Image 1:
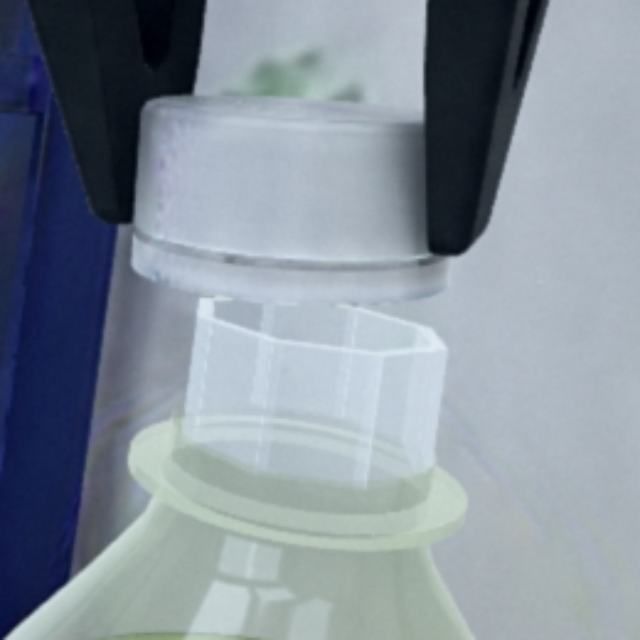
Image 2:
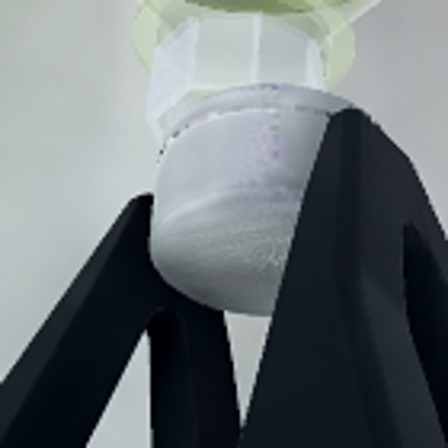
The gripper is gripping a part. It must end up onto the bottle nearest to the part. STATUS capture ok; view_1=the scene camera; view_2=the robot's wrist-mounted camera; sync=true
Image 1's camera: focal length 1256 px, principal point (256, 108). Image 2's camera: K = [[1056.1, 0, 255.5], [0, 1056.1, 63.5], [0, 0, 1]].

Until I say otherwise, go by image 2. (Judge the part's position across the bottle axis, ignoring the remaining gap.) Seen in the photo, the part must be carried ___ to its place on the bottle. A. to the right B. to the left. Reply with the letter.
B
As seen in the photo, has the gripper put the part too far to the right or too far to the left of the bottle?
It has put it too far to the right.
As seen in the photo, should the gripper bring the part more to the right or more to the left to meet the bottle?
It should bring it more to the left.
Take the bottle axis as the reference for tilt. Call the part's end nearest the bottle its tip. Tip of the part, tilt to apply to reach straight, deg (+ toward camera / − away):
5°
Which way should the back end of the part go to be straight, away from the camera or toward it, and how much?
Away from the camera, 5 degrees.
